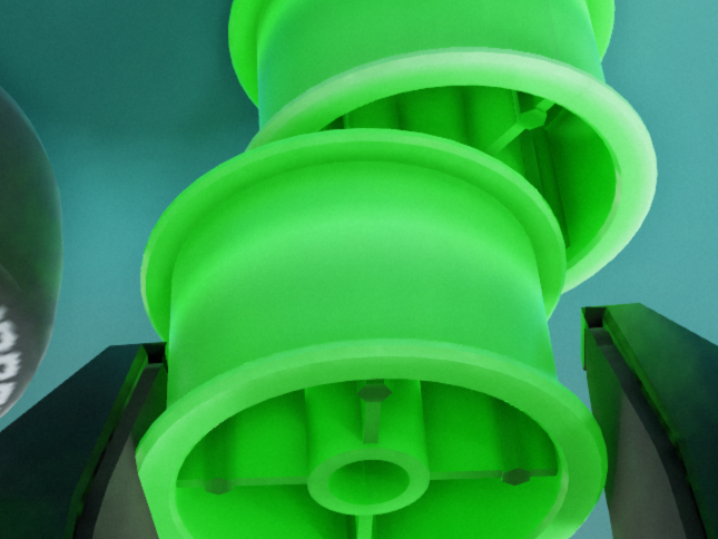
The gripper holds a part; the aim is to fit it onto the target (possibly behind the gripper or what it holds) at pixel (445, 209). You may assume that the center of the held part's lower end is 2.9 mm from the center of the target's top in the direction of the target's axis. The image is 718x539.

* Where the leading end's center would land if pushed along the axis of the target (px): (352, 248)
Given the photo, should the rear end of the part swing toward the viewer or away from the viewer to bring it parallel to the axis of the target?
Away
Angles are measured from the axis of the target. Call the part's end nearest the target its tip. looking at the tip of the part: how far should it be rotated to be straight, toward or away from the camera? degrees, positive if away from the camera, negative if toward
-4°
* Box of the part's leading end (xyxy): [141, 123, 563, 401]
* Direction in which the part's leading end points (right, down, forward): [-0.06, -0.73, 0.68]
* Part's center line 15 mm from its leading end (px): (365, 432)
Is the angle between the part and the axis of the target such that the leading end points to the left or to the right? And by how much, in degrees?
0°
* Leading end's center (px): (354, 277)
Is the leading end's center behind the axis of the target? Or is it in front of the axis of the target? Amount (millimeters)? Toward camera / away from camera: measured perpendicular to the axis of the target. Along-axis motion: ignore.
Behind, 3.8 mm
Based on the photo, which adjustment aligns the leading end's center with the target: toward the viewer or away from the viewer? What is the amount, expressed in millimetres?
Toward, 3.8 mm
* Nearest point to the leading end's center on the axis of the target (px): (448, 237)
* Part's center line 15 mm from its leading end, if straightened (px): (367, 439)
